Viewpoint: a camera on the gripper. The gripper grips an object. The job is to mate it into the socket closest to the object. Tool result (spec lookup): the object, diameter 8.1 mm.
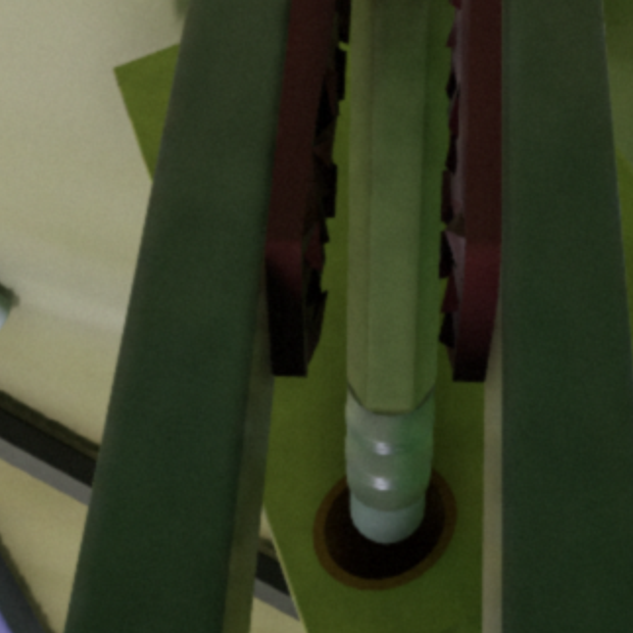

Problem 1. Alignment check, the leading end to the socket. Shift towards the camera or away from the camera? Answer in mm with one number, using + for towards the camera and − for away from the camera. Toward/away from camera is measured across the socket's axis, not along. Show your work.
Leading end at (387, 514), socket at (384, 521)
Gap along the axis ≈ 0.7 mm
Pushed straight in, it lands at (388, 519)
Its miss has a component of 0.9 px away from the camera
Scale that way ≈ 9.11 px/mm
Offset = 0.9 / 9.11 = 0.1 mm
=> 0.1

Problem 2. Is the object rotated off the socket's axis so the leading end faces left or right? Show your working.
Leading end at (387, 514)
50 mm back along its center line: (399, 99)
If it were straight, that would be at (271, 106)
The difference has a component of 124.8 px right
At about 12.45 px/mm, that's 124.8 / 12.45 = 10.0 mm
Its back end leans asin(10.0 / 50) = 12° that way, so its leading end points left
=> Left
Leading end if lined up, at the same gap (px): (383, 516)
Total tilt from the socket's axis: 12°
